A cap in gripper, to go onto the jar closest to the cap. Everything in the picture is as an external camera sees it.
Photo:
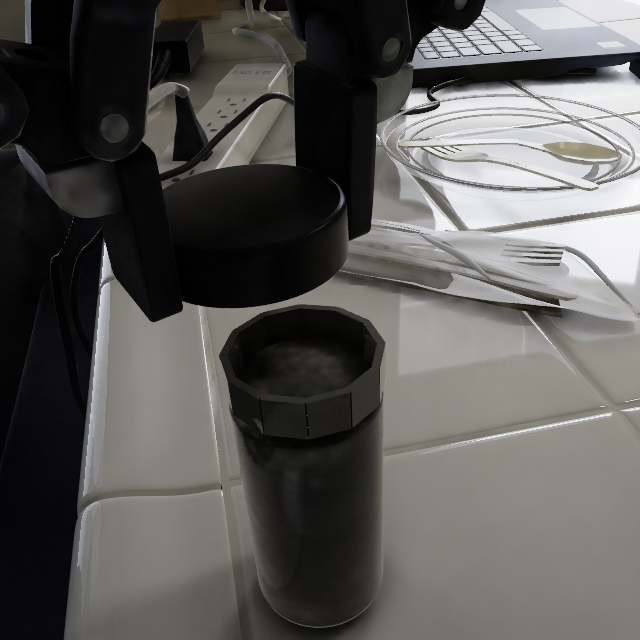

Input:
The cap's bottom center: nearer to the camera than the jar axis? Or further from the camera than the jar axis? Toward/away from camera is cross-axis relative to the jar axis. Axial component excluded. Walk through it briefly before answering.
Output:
Bottom at (250,254), jar at (302,348)
Gap along the axis ≈ 22.2 mm
Pushed straight on, it lands at (259,332)
Its miss has a component of 19.5 px further from the camera
Scale that way ≈ 2.43 px/mm
Offset = 19.5 / 2.43 = 8.0 mm
Answer: further
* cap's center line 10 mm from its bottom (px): (244,214)
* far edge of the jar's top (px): (295,302)
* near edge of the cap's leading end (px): (252,308)
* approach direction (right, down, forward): [0.05, 0.82, 0.57]
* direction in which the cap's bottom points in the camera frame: [0.07, 0.82, 0.57]
